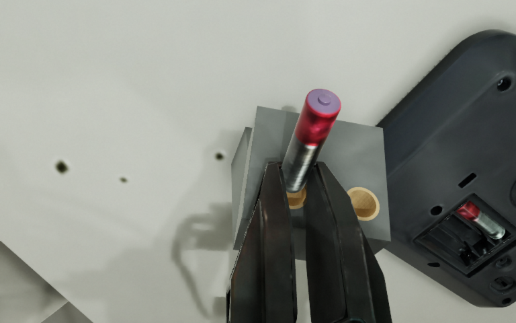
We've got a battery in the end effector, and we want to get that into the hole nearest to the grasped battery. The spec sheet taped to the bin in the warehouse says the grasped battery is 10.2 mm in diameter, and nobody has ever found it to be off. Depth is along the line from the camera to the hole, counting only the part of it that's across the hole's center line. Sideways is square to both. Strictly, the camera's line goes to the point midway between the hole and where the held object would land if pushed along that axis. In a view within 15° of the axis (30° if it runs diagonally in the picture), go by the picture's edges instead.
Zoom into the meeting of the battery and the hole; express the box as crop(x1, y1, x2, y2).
crop(230, 110, 350, 230)
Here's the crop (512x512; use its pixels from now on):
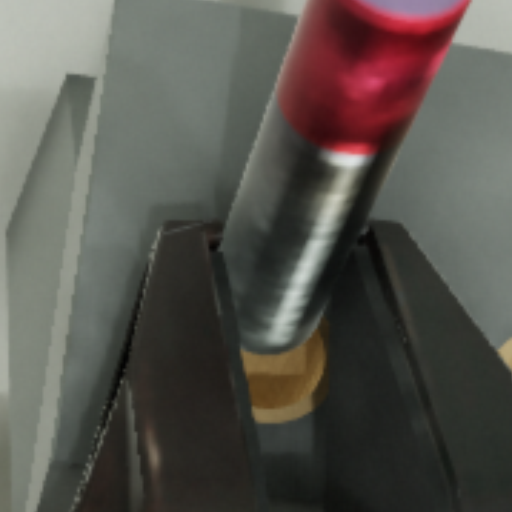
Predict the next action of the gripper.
Swing the battery's tail end 4° toward the camera, pivoting on its leading end. Move the battery 1.8 mm right and 1.6 mm toward the camera. Then push it straight in.
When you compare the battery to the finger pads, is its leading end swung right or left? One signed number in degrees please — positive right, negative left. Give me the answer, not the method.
0
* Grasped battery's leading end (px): (258, 308)
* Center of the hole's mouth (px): (261, 349)
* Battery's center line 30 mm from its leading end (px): (348, 90)
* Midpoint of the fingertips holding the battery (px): (288, 226)
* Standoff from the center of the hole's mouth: 3.4 mm
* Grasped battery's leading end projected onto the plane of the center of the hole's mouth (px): (250, 326)
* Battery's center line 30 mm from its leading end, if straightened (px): (347, 116)
